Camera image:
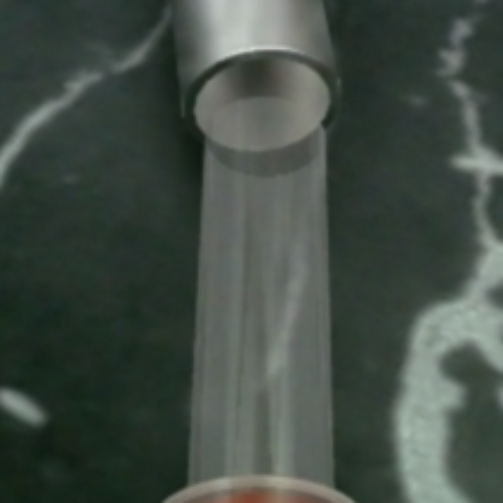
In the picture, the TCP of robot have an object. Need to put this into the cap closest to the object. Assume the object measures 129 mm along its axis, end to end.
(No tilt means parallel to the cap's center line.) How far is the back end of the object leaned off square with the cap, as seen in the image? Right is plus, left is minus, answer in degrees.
-7°
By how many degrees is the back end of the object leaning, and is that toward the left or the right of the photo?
7°, toward the left.
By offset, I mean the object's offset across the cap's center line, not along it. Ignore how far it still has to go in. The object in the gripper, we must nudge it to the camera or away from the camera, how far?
To the camera, 2.1 mm.
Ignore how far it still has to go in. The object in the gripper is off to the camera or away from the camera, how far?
Away from the camera, 2.1 mm.
